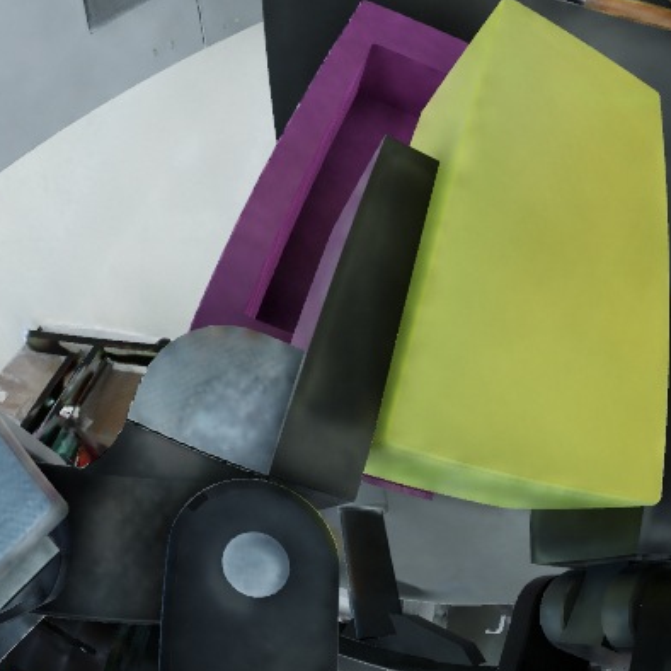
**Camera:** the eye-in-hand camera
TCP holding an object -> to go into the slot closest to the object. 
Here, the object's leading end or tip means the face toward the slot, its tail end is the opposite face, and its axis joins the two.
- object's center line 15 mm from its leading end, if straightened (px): (497, 257)
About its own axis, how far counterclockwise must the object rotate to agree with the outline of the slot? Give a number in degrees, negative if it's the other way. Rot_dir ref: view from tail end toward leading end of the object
-1
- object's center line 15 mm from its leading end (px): (510, 253)
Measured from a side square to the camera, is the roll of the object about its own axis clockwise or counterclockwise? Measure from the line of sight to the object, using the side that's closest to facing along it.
counterclockwise
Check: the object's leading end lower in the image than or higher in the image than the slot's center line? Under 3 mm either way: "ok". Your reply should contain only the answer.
lower
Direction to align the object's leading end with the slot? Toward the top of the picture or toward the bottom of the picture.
up
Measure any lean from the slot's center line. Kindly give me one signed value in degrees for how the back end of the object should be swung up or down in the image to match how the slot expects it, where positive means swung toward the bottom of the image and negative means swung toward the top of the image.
+4°
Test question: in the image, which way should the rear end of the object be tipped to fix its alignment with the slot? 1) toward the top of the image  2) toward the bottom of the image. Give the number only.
2
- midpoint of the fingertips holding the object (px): (503, 251)
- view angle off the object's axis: 34°
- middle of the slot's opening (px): (391, 186)
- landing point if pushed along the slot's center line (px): (442, 305)
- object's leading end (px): (458, 291)
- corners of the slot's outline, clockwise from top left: (372, 42), (502, 98), (423, 380), (242, 313)
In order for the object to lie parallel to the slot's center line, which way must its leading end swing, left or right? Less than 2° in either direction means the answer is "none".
right
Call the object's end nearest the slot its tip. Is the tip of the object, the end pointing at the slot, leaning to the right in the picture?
No
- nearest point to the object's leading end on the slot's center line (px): (402, 164)
